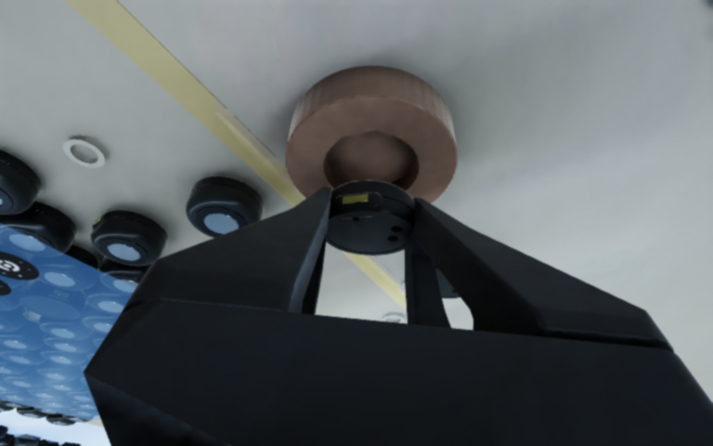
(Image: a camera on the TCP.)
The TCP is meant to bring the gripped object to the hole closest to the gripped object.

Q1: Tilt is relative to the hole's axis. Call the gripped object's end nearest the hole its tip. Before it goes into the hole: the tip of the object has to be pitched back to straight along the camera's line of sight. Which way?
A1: Away from the lens
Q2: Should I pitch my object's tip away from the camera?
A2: Yes.
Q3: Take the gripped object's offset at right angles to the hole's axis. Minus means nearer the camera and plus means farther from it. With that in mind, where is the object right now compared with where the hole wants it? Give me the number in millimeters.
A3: +2 mm
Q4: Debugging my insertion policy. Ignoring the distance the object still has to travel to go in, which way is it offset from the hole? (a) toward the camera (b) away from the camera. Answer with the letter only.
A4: b
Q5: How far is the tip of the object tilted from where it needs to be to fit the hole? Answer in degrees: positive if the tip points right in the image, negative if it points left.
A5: +2°
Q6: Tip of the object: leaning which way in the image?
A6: Right
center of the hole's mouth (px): [370, 168]
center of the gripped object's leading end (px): [370, 199]
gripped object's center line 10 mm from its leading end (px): [368, 227]
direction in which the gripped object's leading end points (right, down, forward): [0.06, -0.87, 0.48]
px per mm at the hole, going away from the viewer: 2.2
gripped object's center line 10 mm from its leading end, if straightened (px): [369, 224]
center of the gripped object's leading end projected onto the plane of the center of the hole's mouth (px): [370, 173]
